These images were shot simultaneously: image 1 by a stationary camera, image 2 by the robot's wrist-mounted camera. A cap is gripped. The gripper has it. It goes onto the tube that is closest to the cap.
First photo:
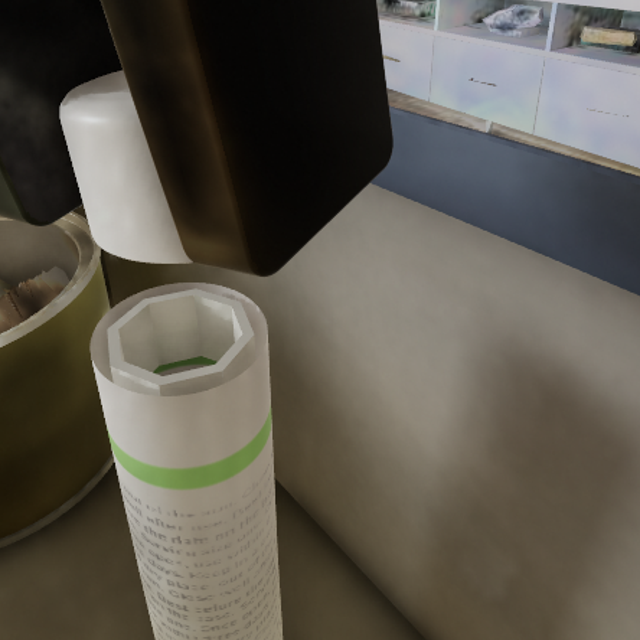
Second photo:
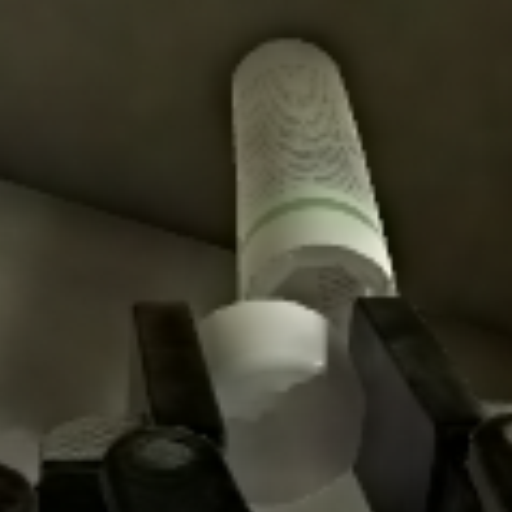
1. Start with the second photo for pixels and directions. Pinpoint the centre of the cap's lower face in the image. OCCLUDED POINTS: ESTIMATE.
(259, 376)
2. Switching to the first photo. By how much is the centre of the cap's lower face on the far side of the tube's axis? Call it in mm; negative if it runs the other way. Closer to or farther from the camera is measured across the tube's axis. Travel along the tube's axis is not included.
-8.6
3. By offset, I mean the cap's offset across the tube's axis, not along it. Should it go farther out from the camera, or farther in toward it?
Farther out from the camera, 8.6 mm.
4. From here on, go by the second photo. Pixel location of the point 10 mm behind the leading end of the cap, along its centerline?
(270, 419)
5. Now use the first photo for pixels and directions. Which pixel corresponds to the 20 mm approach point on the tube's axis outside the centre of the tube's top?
(159, 194)
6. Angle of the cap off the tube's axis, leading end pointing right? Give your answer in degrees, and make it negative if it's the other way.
4
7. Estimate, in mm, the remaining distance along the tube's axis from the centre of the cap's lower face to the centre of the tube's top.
21.7 mm
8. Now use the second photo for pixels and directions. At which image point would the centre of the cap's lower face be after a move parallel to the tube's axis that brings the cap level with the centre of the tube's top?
(254, 297)
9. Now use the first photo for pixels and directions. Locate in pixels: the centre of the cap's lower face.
(209, 208)
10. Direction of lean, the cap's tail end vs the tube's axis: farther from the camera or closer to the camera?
farther
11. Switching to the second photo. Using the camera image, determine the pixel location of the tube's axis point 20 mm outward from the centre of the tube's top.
(330, 386)
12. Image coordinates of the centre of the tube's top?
(319, 313)
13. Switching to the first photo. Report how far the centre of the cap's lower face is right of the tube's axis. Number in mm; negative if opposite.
5.1
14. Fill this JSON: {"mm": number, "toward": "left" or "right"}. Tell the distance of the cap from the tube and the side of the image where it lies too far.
{"mm": 5.1, "toward": "right"}
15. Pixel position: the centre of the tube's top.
(179, 331)
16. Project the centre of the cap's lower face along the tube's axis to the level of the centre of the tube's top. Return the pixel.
(226, 369)
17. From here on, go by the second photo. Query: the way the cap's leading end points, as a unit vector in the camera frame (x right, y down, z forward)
[-0.02, -0.43, 0.90]
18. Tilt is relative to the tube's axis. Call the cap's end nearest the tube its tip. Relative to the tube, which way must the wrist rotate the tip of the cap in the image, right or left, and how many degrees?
Right, 6 degrees
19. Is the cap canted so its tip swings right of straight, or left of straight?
Left
